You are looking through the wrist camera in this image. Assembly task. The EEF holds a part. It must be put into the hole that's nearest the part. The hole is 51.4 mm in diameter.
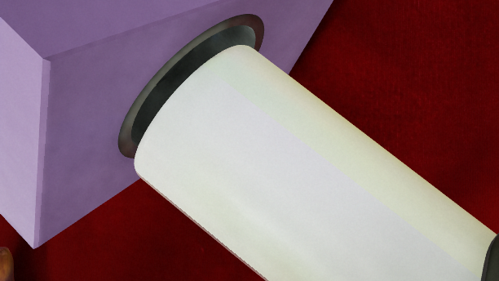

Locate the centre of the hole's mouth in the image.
(199,88)

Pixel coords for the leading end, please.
(196,108)

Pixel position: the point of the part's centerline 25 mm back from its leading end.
(262,160)

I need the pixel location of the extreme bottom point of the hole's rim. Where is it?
(139,147)

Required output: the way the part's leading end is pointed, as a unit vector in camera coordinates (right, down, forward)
[-0.79, -0.60, 0.10]

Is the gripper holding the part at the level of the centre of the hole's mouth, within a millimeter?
No

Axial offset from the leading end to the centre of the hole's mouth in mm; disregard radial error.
6.9 mm

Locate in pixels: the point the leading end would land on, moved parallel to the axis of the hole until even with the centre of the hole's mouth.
(180,93)

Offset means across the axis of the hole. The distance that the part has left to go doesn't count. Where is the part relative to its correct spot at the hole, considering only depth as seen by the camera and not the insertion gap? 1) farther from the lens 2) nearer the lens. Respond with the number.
2

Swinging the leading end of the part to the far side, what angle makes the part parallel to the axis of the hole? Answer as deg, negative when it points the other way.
1

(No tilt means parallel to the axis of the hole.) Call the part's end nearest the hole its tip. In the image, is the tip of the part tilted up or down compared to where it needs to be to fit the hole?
down

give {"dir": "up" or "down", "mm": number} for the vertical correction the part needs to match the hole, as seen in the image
{"dir": "up", "mm": 5.1}
